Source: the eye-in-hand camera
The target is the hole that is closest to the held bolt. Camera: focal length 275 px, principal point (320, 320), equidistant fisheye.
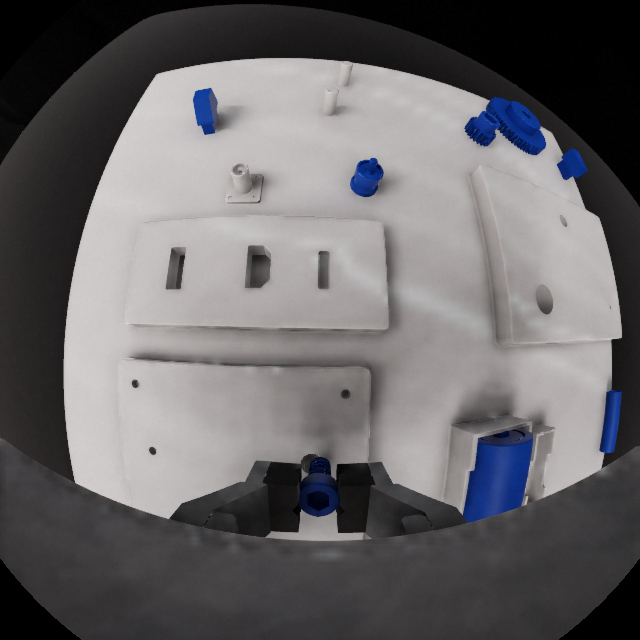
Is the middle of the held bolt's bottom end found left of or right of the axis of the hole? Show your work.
Leading end at (320, 465), hole at (312, 464)
Gap along the axis ≈ 3.6 mm
Pushed straight in, it lands at (319, 462)
Its miss has a component of 7.6 px right
Scale that way ≈ 2.48 px/mm
Offset = 7.6 / 2.48 = 3.1 mm
So: Right
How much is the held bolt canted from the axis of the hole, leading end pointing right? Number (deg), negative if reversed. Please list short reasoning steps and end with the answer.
Leading end at (320, 465)
20 mm back along its center line: (319, 488)
If it were straight, that would be at (325, 487)
The difference has a component of 6.6 px left
At about 3.1 px/mm, that's 6.6 / 3.1 = 2.1 mm
Its rear end leans asin(2.1 / 20) = 6° that way, so its leading end points right
So: 6
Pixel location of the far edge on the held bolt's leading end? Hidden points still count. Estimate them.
(322, 474)
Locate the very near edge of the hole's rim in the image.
(309, 454)
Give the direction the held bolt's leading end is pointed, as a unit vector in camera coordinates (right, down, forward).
[0.02, 0.13, 0.99]
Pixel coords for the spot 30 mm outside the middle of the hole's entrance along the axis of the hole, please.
(318, 498)
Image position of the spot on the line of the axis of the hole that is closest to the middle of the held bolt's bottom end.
(312, 467)
